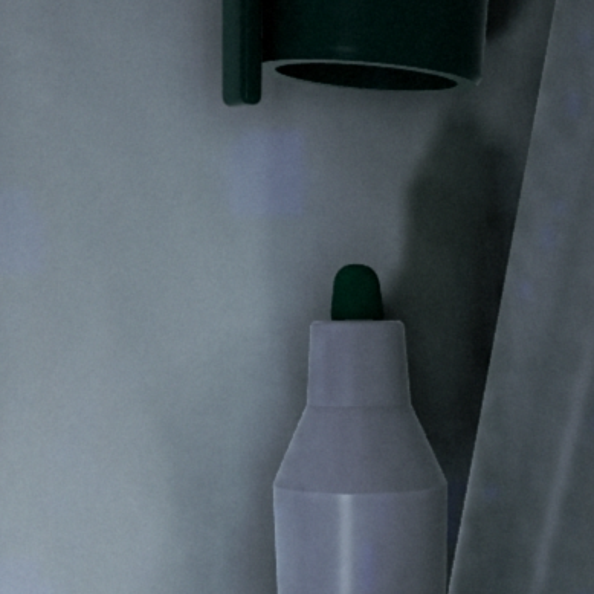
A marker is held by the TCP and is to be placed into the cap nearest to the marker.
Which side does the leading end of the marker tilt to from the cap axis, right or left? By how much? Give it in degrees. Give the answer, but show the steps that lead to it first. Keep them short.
Leading end at (356, 264)
20 mm back along its center line: (361, 533)
If it were straight, that would be at (345, 528)
The difference has a component of 15.8 px right
At about 12.39 px/mm, that's 15.8 / 12.39 = 1.3 mm
Its rear end leans asin(1.3 / 20) = 4° that way, so its leading end points left
Answer: 4 degrees left
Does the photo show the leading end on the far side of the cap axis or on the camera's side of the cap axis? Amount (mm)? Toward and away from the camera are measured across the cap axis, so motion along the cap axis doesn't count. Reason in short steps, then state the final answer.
Leading end at (356, 264), cap at (366, 77)
Gap along the axis ≈ 13.0 mm
Pushed straight in, it lands at (364, 63)
Its miss has a component of 14.2 px towards the camera
Scale that way ≈ 1.84 px/mm
Offset = 14.2 / 1.84 = 7.7 mm
Answer: 7.7 mm to the camera's side
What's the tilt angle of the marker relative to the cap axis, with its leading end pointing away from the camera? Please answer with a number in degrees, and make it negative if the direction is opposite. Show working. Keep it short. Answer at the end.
If it were straight, the marker would be seen about 91° from end-on
It's seen about 86° from end-on
Its rear end leans 91 - 86 = 5° towards the camera, so its leading end points away from the camera
Answer: 5
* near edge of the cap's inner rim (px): (367, 64)
